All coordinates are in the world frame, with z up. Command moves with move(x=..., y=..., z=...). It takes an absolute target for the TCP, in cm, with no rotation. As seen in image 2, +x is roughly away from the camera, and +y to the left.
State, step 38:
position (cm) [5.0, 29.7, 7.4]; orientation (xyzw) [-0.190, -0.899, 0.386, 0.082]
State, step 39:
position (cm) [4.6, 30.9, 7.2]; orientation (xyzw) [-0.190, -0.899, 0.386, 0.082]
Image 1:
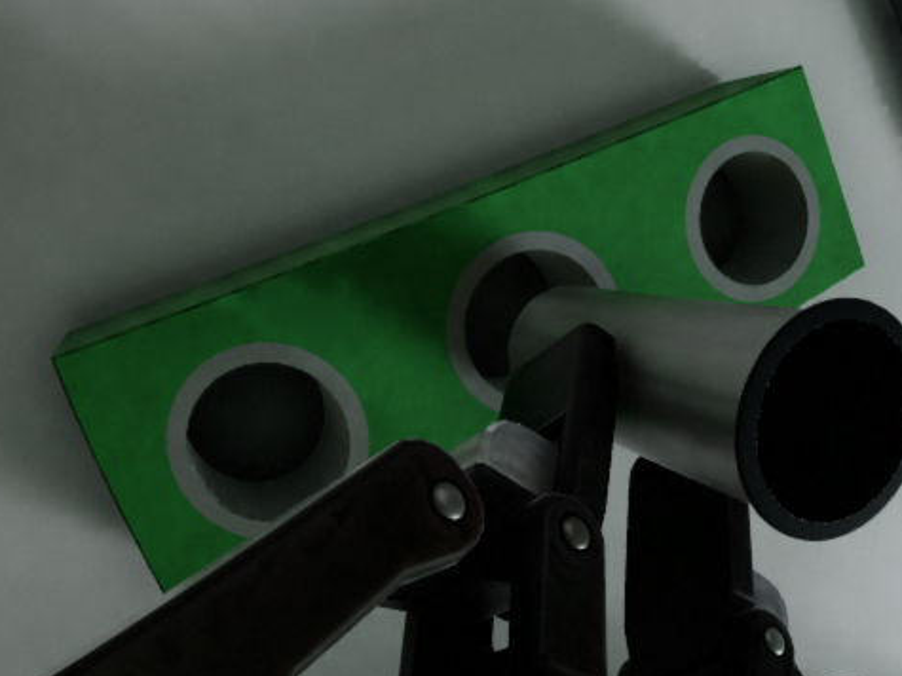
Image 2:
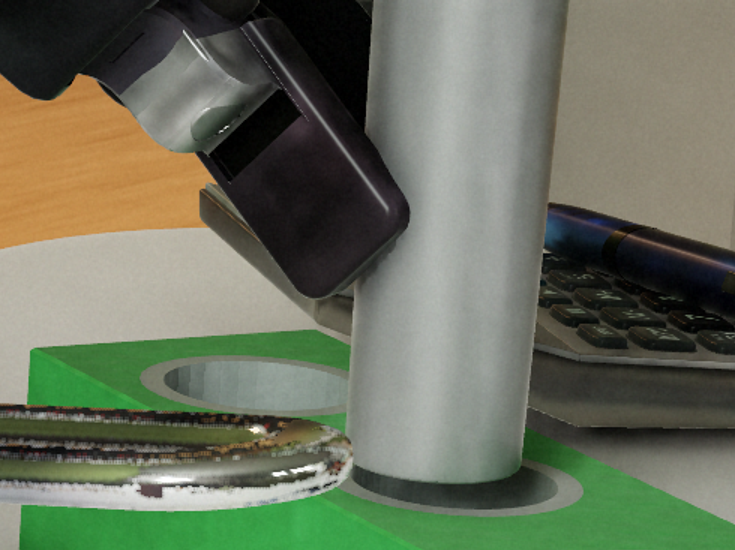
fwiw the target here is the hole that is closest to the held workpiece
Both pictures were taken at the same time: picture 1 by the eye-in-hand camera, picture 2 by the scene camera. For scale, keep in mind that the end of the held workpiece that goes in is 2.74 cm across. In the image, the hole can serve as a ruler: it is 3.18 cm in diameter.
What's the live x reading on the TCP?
4.6 cm
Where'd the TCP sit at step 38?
[5.0, 29.7, 7.4]
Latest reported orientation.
[-0.190, -0.899, 0.386, 0.082]
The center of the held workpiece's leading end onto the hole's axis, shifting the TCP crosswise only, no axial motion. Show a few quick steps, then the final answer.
Now at [4.6, 30.9, 7.2]
Move by [0.6, -0.3, 0.0]
x: 4.6 + 0.6 = 5.2
y: 30.9 - 0.3 = 30.6
z: 7.2 + 0.0 = 7.2
So: move(x=5.2, y=30.6, z=7.2)
